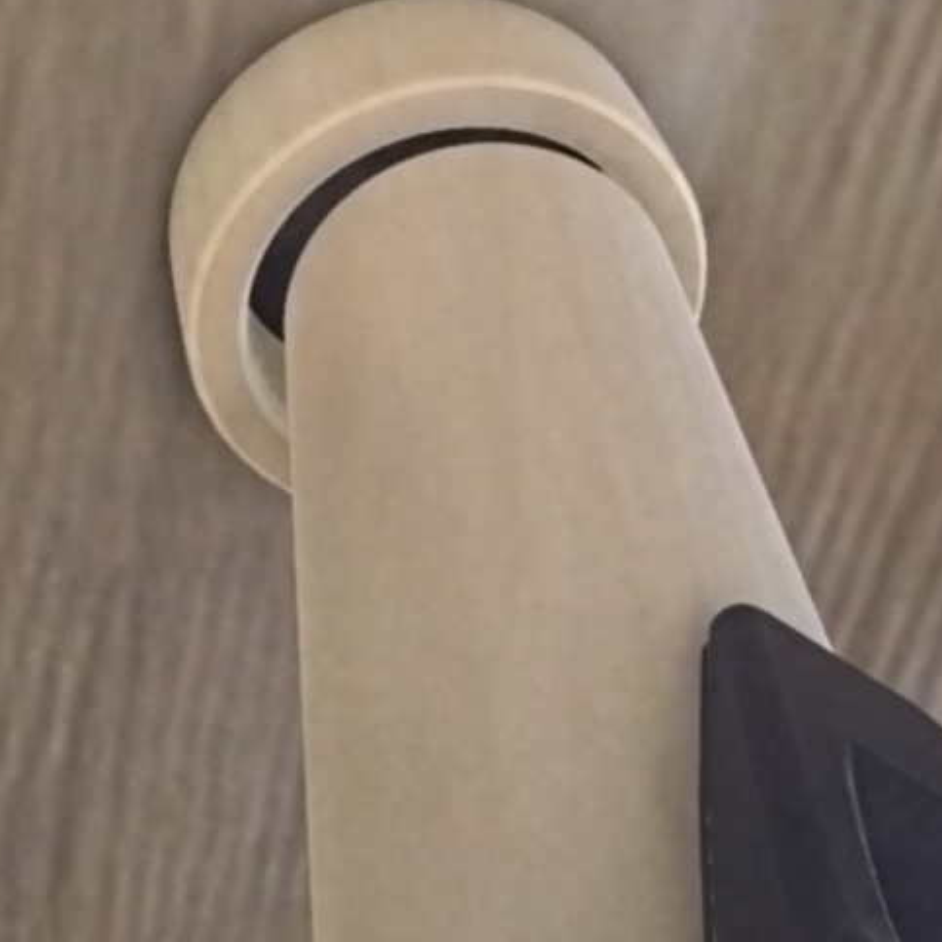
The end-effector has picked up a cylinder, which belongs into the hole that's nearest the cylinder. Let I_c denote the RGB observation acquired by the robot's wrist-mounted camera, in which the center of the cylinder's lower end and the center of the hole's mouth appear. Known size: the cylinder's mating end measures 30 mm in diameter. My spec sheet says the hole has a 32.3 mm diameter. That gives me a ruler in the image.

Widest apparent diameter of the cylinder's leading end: 393 px
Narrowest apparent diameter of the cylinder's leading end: 335 px
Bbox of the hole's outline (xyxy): [244, 129, 659, 485]
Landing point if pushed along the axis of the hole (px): (469, 288)
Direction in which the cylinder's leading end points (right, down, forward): [-0.14, -0.45, 0.88]
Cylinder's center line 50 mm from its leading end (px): (588, 798)
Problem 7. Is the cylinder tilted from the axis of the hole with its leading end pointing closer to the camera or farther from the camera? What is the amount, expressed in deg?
Farther, 6 degrees
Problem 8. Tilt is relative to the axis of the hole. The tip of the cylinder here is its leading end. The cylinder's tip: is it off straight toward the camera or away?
Away, by 6°.
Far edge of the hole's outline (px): (517, 467)
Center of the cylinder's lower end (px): (482, 319)
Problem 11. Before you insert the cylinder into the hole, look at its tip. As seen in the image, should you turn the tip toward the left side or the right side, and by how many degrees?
The left side, 5 degrees
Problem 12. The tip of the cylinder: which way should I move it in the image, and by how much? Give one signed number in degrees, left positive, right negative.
5°
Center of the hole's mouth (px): (457, 316)
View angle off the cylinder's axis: 31 degrees
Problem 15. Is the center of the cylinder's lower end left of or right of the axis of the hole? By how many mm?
Right, 1.7 mm
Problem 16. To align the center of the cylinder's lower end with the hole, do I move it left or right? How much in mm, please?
Left, 1.7 mm
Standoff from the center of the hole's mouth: 4.3 mm
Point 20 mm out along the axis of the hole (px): (518, 476)
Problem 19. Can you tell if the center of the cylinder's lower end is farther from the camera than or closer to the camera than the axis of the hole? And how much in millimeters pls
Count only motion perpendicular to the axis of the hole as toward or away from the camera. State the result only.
Closer, 2.1 mm
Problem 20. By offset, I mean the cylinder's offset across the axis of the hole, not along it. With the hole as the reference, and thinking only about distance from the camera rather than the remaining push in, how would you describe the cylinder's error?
Closer to the camera than the target
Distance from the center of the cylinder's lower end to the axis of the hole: 2.7 mm
